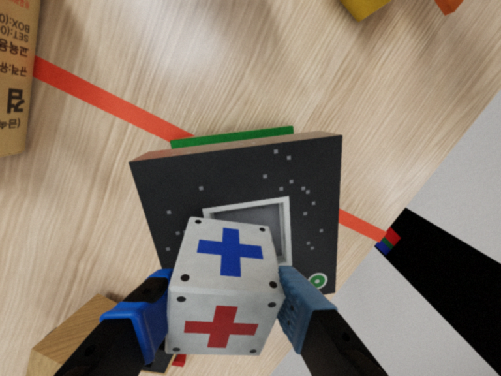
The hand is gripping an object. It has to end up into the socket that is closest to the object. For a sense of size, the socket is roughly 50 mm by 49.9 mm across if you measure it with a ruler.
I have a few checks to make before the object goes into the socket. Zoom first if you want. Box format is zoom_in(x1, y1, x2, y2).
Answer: zoom_in(100, 140, 320, 360)
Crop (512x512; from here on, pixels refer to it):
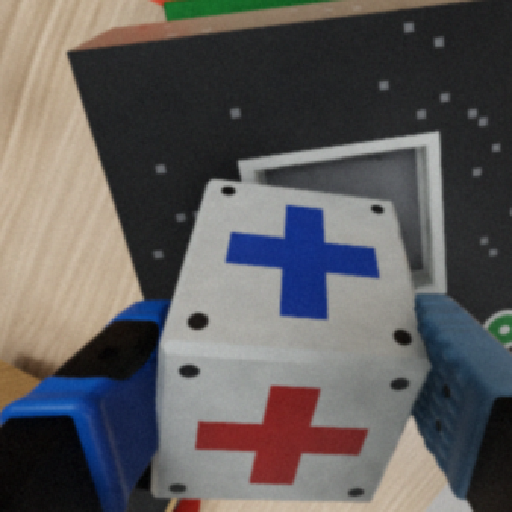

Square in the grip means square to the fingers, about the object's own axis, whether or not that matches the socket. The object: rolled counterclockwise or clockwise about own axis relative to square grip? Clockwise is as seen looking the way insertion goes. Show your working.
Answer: Across its leading end, its midline runs from (201, 247) to (373, 265)
Square in the fingers, that would run from (201, 257) to (375, 255)
So it's rolled about 9° clockwise
So: clockwise

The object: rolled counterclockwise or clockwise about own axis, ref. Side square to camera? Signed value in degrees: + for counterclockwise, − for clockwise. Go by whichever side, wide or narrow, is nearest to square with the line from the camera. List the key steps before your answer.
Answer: Across its leading end, its midline runs from (201, 247) to (373, 265)
Square to the camera, that would run from (201, 255) to (375, 257)
So it's rolled about 7° clockwise
So: -7

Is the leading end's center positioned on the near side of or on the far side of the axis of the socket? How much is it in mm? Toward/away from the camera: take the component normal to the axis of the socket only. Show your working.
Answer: Leading end at (290, 256), socket at (350, 232)
Gap along the axis ≈ 11.5 mm
Pushed straight in, it lands at (290, 232)
Its miss has a component of 7.5 px to the near side
Scale that way ≈ 2.84 px/mm
Offset = 7.5 / 2.84 = 2.6 mm
So: 2.6 mm to the near side

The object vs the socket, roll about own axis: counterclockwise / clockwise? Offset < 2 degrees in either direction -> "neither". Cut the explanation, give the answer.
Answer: clockwise

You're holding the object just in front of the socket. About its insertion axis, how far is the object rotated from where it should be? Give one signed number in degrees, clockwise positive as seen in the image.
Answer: +17°

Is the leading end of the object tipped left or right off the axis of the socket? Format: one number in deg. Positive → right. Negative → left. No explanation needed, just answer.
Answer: 3

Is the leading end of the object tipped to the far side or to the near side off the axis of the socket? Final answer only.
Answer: near side

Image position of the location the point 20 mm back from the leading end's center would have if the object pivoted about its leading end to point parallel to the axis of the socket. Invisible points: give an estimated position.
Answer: (290, 307)
